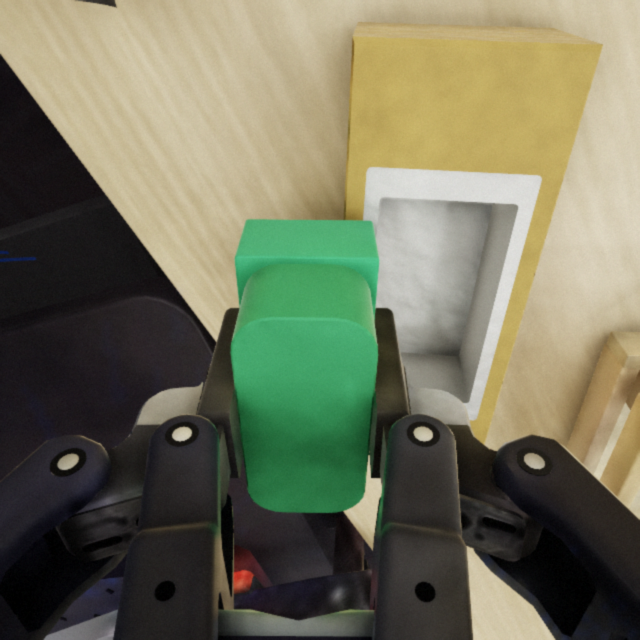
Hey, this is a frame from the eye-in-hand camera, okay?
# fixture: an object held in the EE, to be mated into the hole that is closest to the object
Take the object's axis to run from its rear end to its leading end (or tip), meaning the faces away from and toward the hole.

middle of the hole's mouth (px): (429, 312)
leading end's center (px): (309, 324)
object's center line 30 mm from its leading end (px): (306, 401)
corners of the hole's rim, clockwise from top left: (379, 196), (519, 204), (468, 403), (362, 394)
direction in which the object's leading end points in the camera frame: [0.01, -0.59, 0.81]
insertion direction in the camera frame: [0.09, -0.56, 0.82]
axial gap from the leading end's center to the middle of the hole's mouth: 4 mm
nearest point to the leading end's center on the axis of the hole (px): (431, 321)
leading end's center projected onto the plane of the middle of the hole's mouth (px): (311, 315)

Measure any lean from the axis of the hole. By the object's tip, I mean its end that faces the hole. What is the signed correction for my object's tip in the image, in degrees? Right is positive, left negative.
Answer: 5°

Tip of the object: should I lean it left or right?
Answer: Right.

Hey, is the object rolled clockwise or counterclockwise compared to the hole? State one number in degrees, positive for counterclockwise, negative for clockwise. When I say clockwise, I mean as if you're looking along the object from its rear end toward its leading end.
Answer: +1

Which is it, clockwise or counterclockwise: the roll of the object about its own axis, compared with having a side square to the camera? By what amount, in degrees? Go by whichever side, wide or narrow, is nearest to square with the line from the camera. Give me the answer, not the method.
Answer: counterclockwise, 2 degrees

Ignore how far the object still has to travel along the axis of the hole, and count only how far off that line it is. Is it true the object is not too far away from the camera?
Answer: No

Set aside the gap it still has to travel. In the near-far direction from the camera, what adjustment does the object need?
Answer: Move it nearer the camera.

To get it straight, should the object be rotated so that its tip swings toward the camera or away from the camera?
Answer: Away from the camera

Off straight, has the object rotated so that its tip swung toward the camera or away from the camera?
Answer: Toward the camera
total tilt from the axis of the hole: 5 degrees
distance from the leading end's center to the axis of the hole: 33 mm
